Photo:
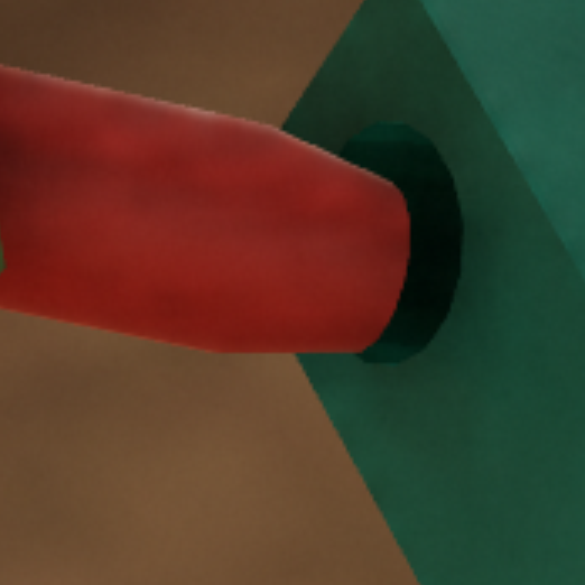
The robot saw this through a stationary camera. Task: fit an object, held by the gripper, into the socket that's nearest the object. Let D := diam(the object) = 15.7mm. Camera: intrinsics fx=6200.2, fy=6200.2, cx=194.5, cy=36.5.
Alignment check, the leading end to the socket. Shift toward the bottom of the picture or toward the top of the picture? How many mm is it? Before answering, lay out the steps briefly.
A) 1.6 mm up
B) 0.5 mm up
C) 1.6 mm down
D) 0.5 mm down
Leading end at (368, 266), socket at (386, 243)
Gap along the axis ≈ 4.2 mm
Pushed straight in, it lands at (417, 268)
Its miss has a component of 23.7 px toward the bottom of the picture
Scale that way ≈ 14.53 px/mm
Offset = 23.7 / 14.53 = 1.6 mm
Final answer: A
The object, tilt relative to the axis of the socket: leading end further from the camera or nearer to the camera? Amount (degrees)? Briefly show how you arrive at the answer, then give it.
Leading end at (368, 266)
20 mm back along its center line: (104, 210)
If it were straight, that would be at (131, 258)
The difference has a component of 37.1 px further from the camera
At about 8.78 px/mm, that's 37.1 / 8.78 = 4.2 mm
Its rear end leans asin(4.2 / 20) = 12° that way, so its leading end points nearer to the camera
Final answer: 12° nearer
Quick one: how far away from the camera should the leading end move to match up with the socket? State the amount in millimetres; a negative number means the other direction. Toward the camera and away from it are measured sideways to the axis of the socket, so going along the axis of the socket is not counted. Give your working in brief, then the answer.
Leading end at (368, 266), socket at (386, 243)
Gap along the axis ≈ 4.2 mm
Pushed straight in, it lands at (417, 268)
Its miss has a component of 32.2 px nearer to the camera
Scale that way ≈ 9.03 px/mm
Offset = 32.2 / 9.03 = 3.6 mm
Final answer: 3.6
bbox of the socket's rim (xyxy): [312, 122, 462, 364]
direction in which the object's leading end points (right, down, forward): [0.89, 0.20, 0.40]
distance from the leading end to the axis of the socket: 3.9 mm
